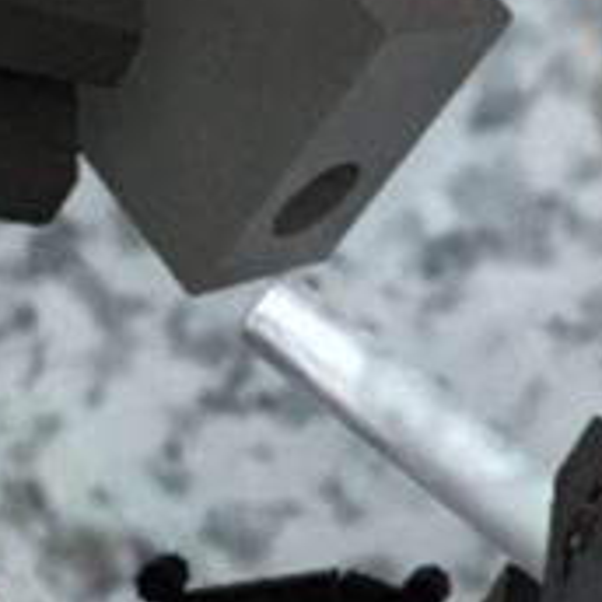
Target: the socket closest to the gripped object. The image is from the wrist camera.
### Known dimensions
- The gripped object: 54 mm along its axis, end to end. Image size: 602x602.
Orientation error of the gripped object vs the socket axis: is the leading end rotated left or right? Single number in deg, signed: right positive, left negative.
-13
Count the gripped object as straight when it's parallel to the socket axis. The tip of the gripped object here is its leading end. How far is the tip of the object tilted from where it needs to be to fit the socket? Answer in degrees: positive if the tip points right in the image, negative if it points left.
-13°
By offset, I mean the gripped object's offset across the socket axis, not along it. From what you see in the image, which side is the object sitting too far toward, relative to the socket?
The left
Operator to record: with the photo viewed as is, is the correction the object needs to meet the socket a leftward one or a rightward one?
Rightward
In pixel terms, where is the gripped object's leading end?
(270, 311)
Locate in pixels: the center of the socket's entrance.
(316, 200)
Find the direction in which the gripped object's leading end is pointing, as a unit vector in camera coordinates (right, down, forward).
[-0.78, -0.53, 0.32]
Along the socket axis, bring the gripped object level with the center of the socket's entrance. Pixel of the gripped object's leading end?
(237, 268)
